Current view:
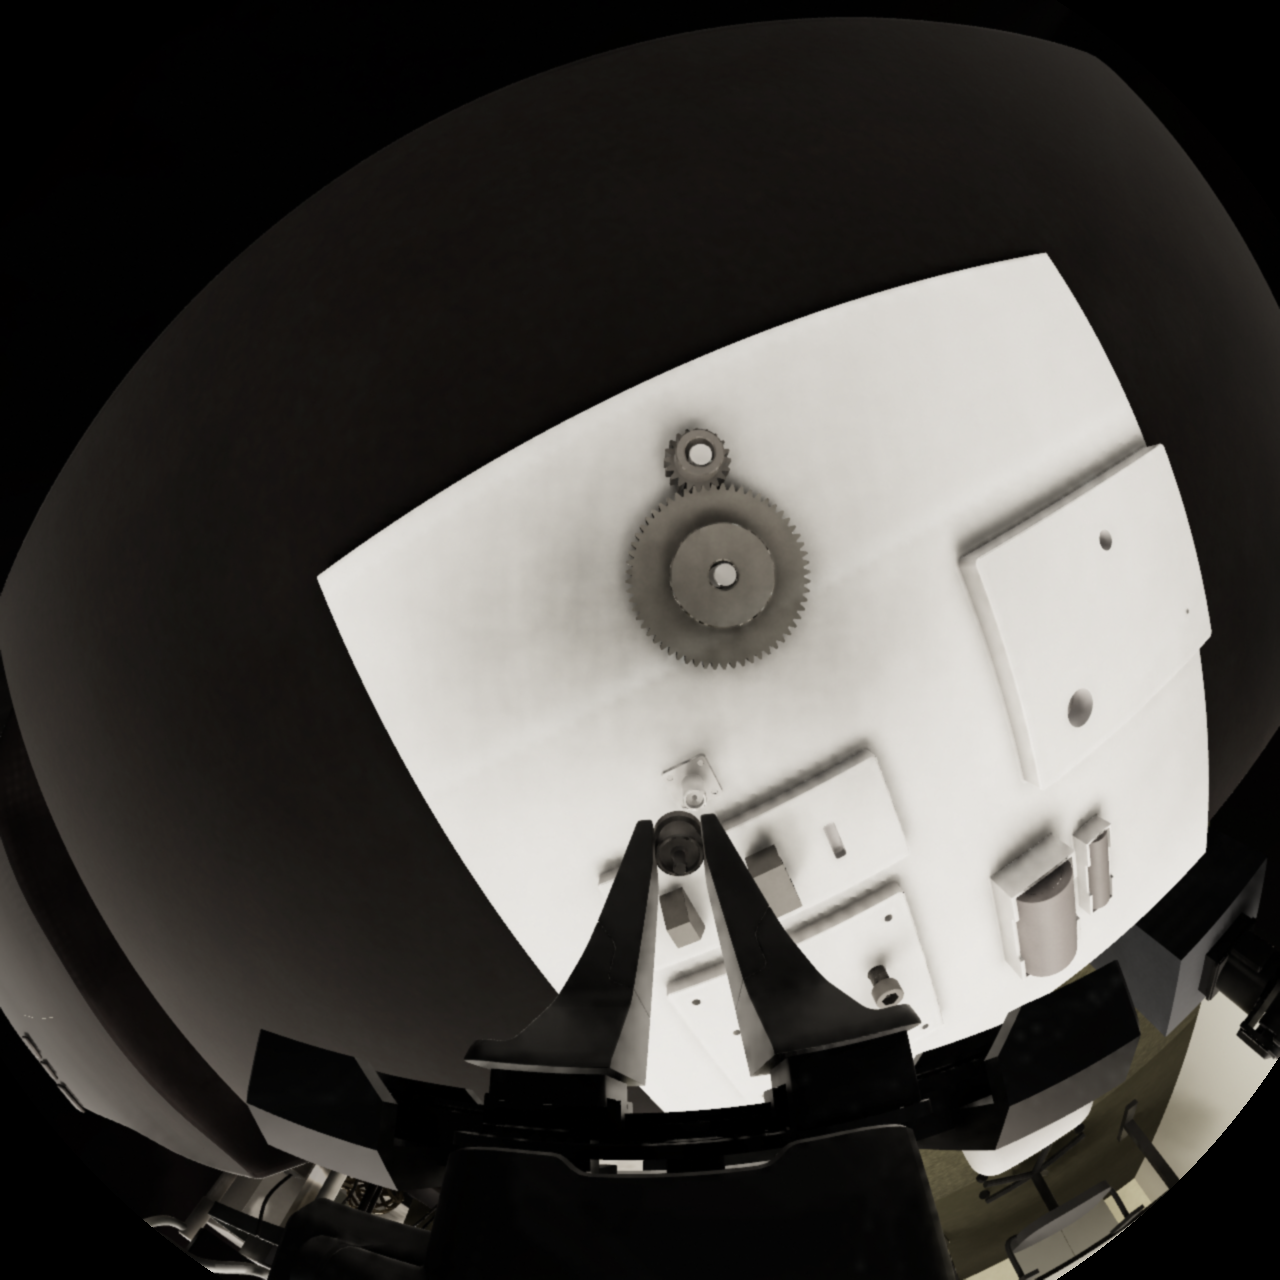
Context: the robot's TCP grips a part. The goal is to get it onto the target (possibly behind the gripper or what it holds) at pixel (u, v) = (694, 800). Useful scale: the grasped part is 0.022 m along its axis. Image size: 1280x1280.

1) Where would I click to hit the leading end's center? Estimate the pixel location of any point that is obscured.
x=678, y=832
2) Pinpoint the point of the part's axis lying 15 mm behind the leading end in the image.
x=679, y=856
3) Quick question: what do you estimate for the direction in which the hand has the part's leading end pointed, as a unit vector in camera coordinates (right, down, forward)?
[0.04, -0.10, 0.99]
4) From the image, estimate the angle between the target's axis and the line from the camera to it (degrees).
23
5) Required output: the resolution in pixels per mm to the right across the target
2.9
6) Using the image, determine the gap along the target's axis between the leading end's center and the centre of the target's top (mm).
24.6
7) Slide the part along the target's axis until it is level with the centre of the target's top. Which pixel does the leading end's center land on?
x=676, y=800
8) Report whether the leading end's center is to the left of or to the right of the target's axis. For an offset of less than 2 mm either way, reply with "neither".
Left
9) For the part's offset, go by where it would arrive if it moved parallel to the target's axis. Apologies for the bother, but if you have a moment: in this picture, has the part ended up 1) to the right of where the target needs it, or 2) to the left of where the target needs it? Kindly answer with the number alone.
2
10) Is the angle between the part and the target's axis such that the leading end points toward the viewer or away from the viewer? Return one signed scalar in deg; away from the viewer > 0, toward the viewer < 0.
0
